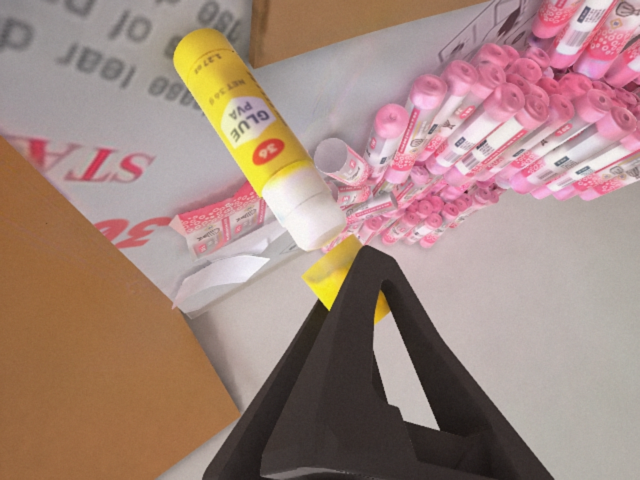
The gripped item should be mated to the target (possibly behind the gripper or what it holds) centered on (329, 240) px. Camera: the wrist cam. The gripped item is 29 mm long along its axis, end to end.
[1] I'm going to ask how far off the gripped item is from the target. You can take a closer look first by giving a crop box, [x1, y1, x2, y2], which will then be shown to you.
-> [260, 200, 420, 360]
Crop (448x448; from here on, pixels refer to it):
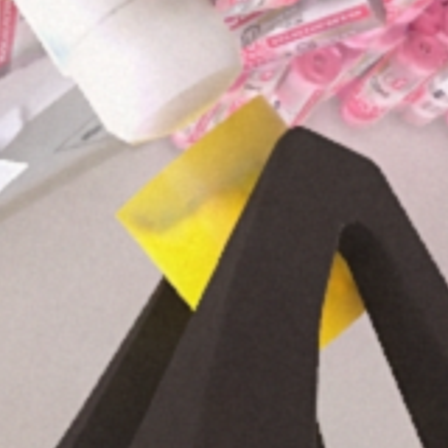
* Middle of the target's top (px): (193, 114)
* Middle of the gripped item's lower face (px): (188, 154)
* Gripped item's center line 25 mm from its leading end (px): (308, 298)
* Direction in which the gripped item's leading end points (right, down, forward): [-0.64, -0.76, 0.10]
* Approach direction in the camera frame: [-0.55, -0.81, 0.19]
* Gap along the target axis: 3.3 mm
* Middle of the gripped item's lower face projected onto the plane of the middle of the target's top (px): (175, 135)
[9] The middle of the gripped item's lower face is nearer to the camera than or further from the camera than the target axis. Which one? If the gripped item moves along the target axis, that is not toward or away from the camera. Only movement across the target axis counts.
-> Further
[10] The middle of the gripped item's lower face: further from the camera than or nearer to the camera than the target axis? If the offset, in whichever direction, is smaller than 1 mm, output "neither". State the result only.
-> Further
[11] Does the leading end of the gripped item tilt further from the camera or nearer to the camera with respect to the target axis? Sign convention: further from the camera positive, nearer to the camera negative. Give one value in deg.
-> -6
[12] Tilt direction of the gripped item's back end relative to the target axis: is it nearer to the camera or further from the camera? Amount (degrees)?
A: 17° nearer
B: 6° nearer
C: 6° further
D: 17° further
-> C
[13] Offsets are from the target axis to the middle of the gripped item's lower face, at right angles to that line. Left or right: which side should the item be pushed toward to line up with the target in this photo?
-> right
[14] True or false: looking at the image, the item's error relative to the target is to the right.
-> False
